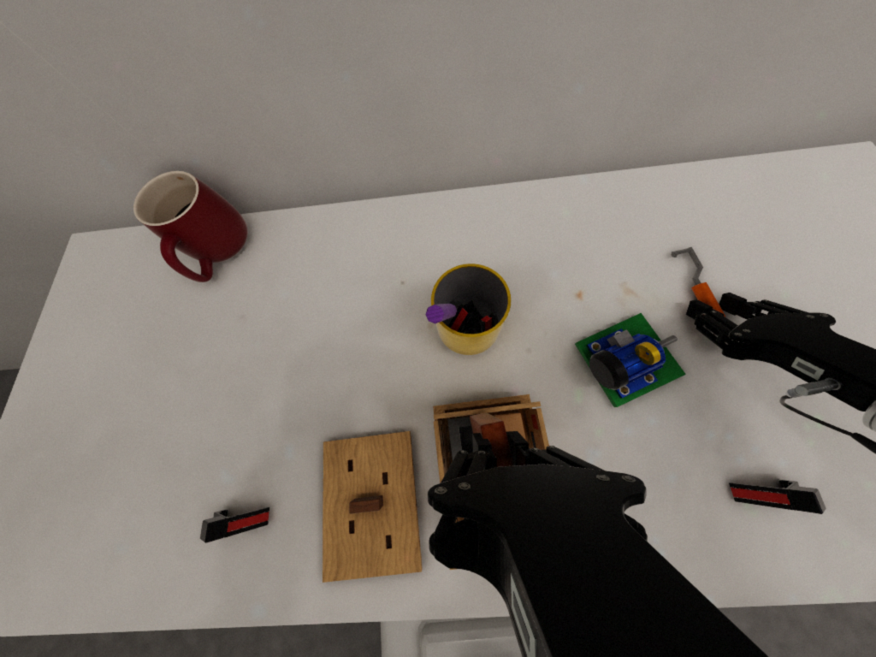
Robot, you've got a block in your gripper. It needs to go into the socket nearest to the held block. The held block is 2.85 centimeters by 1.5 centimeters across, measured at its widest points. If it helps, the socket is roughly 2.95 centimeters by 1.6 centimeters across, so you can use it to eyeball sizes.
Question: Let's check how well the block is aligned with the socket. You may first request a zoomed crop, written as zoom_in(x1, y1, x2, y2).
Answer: zoom_in(430, 370, 540, 480)
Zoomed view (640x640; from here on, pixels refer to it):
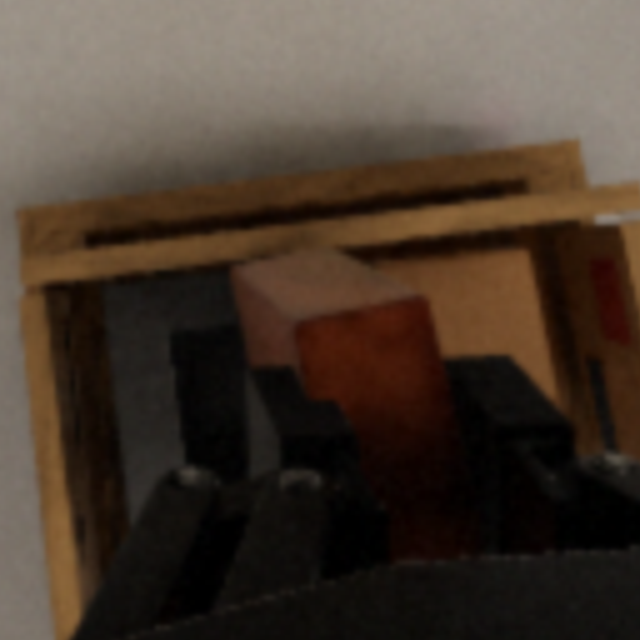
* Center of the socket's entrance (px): (235, 434)
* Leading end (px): (302, 359)
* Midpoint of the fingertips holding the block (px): (376, 437)
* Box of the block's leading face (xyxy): [227, 244, 378, 477]
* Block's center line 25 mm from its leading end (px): (334, 391)
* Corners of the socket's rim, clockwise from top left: (165, 332), (274, 319), (308, 540), (194, 554)
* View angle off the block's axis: 12°
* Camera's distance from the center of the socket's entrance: 25.7 cm
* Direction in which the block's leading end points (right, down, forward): [-0.01, 0.20, 0.98]
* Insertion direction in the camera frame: [0.07, 0.30, 0.95]
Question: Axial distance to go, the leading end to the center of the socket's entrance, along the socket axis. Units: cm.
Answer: Hard to tell when looking along the axis: about 0.00 to 2.20 cm. A look from the side would help.
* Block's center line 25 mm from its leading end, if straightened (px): (317, 369)
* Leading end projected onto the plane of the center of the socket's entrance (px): (298, 356)
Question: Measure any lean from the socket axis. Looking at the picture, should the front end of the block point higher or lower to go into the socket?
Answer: lower
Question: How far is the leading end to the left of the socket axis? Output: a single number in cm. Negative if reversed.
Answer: -0.94
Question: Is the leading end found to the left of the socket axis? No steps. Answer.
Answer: No
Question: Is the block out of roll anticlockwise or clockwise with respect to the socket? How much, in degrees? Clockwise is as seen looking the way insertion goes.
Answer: 4° anticlockwise
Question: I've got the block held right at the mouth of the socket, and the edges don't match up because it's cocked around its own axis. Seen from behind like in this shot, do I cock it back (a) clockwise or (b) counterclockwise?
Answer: a
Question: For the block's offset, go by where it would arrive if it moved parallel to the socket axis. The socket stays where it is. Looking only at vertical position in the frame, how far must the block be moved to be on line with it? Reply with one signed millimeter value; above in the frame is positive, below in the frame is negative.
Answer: -10.5 mm
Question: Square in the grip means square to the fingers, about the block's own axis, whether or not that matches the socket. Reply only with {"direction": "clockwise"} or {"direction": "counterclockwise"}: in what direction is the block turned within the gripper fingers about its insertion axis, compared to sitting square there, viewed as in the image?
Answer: {"direction": "counterclockwise"}
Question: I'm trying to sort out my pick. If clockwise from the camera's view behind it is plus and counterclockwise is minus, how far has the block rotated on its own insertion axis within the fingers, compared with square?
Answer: -9°
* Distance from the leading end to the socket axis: 1.41 cm
